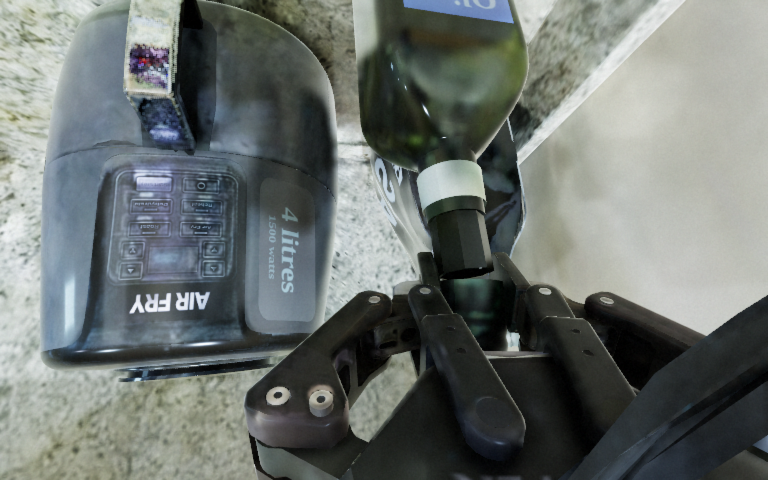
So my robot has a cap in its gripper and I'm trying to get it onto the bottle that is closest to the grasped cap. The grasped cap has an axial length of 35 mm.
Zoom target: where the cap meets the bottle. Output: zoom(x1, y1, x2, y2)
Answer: zoom(410, 250, 530, 370)
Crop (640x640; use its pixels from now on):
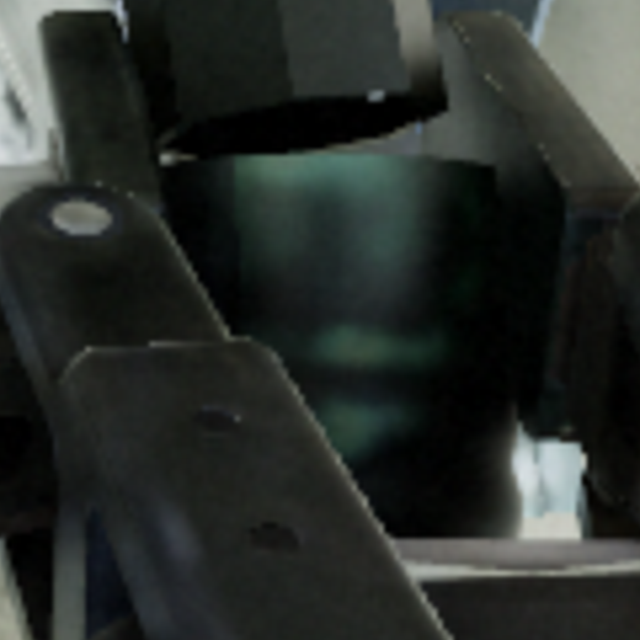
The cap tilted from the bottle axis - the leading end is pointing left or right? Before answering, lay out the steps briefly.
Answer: Leading end at [304, 175]
10 mm back along its center line: [310, 297]
If it were straight, that would be at [324, 295]
The difference has a component of 14.2 px left
At about 12.47 px/mm, that's 14.2 / 12.47 = 1.1 mm
Its tail end leans asin(1.1 / 10) = 6° that way, so its leading end points right
=> right
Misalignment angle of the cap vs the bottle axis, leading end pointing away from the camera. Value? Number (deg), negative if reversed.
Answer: -3
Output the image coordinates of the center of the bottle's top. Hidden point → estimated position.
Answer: [293, 130]
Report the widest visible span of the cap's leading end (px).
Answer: 378
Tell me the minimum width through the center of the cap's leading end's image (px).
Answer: 42
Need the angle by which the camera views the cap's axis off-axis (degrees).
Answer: 84
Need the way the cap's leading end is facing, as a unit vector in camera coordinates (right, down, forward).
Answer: [0.01, -0.97, 0.24]
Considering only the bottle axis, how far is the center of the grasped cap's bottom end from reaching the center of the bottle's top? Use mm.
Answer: 4.0 mm
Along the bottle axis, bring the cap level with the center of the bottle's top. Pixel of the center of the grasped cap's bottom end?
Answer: [296, 128]
